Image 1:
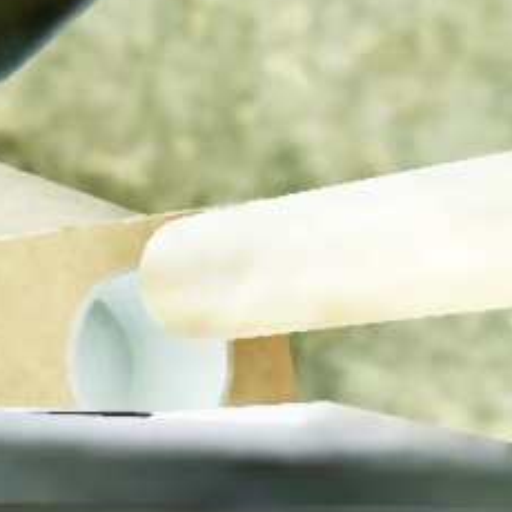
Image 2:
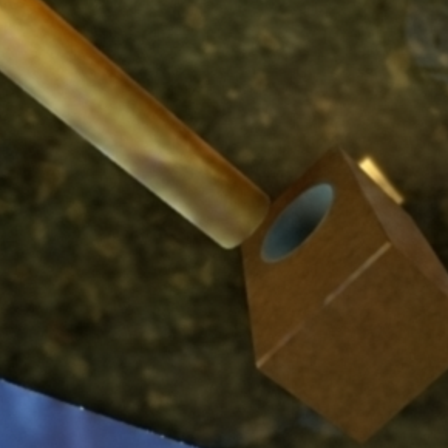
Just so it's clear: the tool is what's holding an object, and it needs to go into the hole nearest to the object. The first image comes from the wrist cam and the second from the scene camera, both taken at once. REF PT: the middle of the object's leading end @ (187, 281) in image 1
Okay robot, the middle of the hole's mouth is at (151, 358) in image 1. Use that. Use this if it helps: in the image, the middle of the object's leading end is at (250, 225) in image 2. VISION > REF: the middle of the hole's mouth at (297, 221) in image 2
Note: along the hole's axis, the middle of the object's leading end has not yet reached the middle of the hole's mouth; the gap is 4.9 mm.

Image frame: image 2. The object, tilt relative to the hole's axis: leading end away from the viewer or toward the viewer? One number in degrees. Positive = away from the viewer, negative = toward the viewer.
1
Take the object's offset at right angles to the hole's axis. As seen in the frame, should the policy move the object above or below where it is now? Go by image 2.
Above
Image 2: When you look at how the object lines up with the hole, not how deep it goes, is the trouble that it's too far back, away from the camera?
Yes
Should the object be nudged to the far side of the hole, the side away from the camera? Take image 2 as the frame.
No
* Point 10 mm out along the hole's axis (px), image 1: (201, 353)
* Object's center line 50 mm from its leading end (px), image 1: (476, 233)
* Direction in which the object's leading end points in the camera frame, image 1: [-0.52, 0.09, 0.85]
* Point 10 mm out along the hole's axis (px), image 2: (259, 187)
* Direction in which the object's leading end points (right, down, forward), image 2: [0.64, 0.59, 0.49]
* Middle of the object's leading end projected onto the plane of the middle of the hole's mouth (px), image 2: (268, 240)
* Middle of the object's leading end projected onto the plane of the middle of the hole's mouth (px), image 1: (163, 285)
